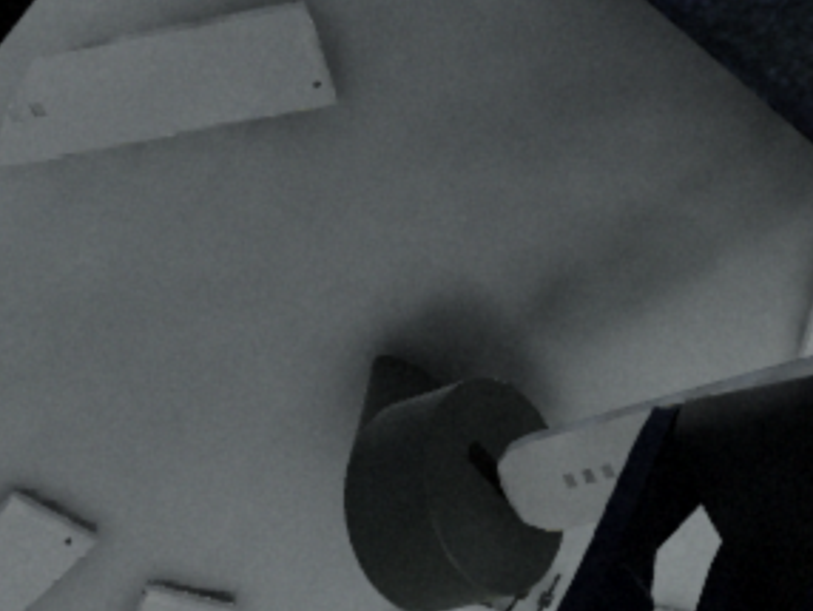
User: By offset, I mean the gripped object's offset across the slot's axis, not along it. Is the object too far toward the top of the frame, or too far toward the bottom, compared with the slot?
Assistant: Too far toward the bottom
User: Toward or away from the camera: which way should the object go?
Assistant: Away from the camera
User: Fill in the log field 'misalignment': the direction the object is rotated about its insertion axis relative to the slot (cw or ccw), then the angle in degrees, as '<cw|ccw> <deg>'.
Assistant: cw 19.8
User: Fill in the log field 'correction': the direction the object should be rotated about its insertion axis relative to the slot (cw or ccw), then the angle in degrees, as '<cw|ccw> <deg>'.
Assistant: ccw 19.8
